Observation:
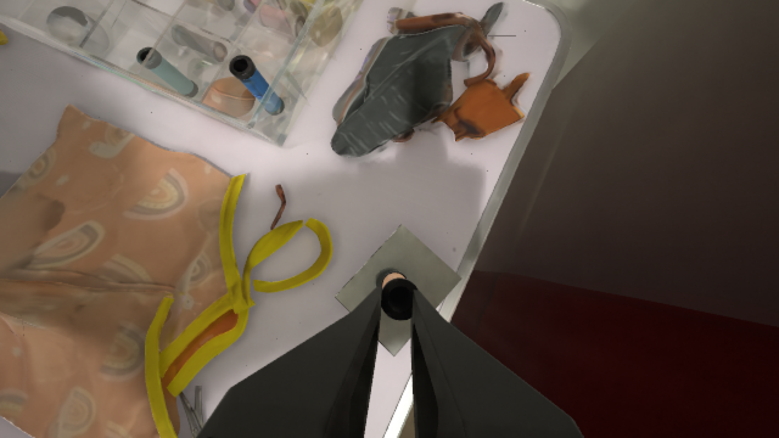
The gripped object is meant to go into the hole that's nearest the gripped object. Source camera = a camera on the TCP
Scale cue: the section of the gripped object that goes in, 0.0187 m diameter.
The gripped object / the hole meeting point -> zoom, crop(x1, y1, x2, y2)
crop(320, 210, 450, 340)
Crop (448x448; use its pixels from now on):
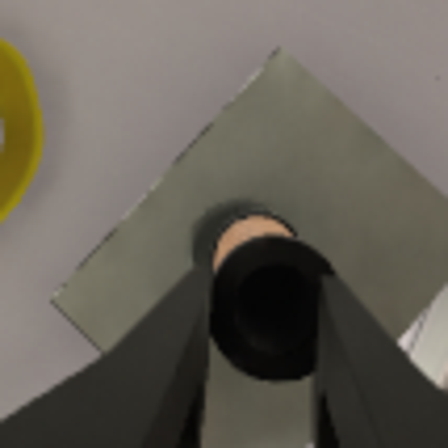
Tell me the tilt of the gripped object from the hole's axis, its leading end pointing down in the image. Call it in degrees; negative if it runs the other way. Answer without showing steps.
+1
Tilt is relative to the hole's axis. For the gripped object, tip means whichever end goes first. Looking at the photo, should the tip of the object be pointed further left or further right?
It should be pointed further right.
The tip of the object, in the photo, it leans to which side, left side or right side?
left
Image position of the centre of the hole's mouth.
(239, 257)
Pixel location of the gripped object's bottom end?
(256, 258)
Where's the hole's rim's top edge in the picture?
(239, 199)
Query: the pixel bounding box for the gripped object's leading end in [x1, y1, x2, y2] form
[210, 209, 303, 307]
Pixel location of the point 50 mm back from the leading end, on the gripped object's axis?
(263, 292)
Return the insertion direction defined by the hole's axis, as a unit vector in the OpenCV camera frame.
[0.03, 0.16, 0.99]
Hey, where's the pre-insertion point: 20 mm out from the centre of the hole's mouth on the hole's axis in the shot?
(235, 270)
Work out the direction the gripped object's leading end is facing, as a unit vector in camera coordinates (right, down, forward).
[0.00, 0.18, 0.98]
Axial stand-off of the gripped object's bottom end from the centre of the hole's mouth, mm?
Can't tell exactly from nearly end-on: probably 0 to 10 mm. A look from the side would help.
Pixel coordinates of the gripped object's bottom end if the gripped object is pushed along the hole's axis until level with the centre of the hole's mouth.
(256, 255)
